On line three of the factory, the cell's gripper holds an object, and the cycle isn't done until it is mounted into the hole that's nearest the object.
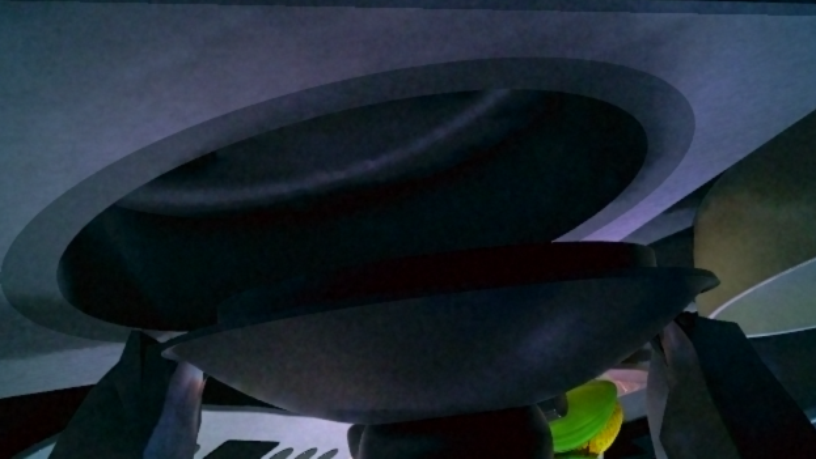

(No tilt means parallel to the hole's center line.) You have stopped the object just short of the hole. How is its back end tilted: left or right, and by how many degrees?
Left, 8°
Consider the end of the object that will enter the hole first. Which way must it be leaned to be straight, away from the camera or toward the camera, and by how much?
Away from the camera, 8°
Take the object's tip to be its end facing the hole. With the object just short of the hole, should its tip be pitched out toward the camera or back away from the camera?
Back away from the camera
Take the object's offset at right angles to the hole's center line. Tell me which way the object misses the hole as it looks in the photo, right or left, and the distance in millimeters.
Right, 6.1 millimeters
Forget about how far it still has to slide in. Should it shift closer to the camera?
Yes
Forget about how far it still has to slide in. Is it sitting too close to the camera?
No
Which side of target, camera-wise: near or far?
Far.
